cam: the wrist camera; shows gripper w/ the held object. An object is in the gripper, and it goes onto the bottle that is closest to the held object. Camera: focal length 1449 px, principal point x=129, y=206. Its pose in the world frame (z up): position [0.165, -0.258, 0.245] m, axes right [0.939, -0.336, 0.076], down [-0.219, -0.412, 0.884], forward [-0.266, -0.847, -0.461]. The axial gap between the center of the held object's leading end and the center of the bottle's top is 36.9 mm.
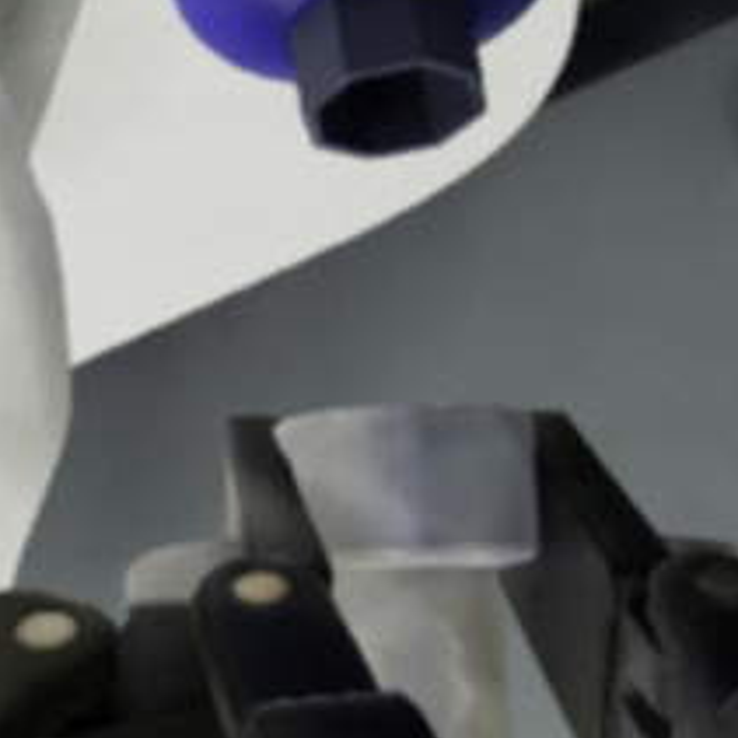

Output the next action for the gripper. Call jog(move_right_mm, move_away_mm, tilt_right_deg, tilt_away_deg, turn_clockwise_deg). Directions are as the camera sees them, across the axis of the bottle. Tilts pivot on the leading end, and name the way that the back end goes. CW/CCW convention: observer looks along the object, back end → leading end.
jog(5.6, -4.6, 6, -10, 0)
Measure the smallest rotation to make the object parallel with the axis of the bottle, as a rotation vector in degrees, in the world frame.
[-9, 7, 0]
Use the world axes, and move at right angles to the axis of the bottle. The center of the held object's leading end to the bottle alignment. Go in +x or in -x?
+x
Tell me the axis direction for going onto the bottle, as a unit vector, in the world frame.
[0.00, 0.00, -1.00]
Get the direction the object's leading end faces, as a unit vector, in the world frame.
[0.12, 0.16, -0.98]
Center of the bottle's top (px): x=395, y=112
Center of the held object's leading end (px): x=400, y=422
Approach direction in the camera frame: [-0.08, -0.88, 0.46]
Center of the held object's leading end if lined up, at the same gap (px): x=449, y=402
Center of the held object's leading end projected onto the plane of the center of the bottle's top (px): x=352, y=139
